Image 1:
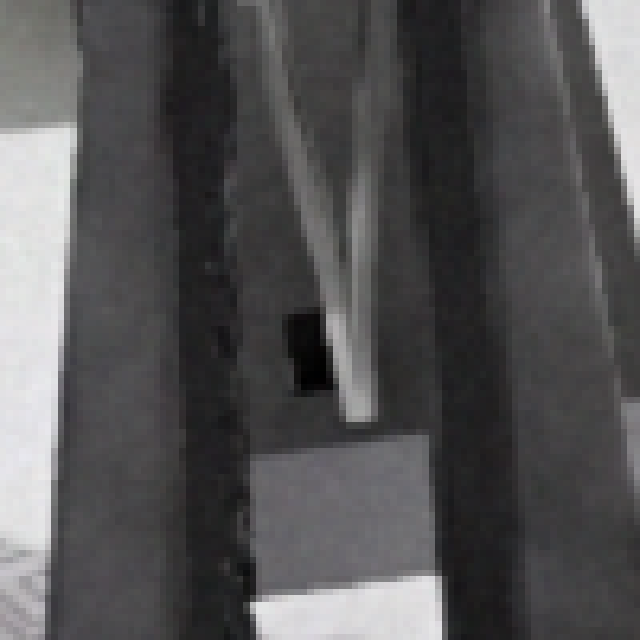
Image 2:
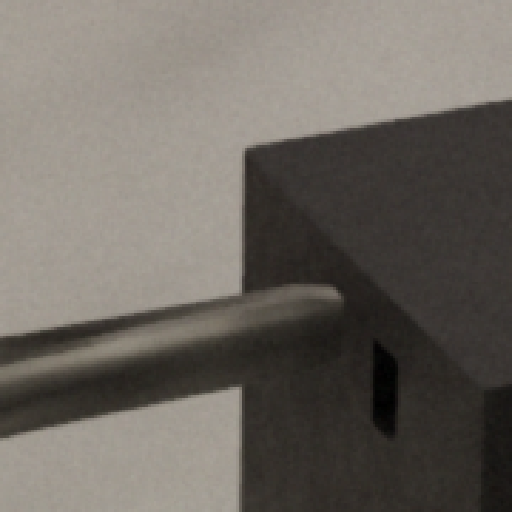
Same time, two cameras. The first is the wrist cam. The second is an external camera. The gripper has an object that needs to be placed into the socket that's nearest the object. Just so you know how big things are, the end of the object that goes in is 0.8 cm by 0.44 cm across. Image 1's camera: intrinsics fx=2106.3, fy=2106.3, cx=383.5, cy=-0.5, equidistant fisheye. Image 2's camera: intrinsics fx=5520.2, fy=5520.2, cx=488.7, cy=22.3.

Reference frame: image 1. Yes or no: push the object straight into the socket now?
No. Turn the object 4 degrees counterclockwise, as seen from its rear end. Move the object 3 mm left and 6 mm away from the camera. Then push it straight in.
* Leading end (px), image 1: (357, 391)
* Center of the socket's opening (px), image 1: (314, 350)
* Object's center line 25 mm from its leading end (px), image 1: (344, 263)
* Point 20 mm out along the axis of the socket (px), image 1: (297, 252)
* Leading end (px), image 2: (337, 320)
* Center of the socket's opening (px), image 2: (384, 392)
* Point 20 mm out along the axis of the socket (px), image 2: (185, 433)
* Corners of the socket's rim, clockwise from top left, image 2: (373, 337), (398, 362), (396, 447), (371, 422)
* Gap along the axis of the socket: 3 mm
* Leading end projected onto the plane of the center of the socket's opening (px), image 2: (370, 314)
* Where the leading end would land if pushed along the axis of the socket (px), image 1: (359, 406)
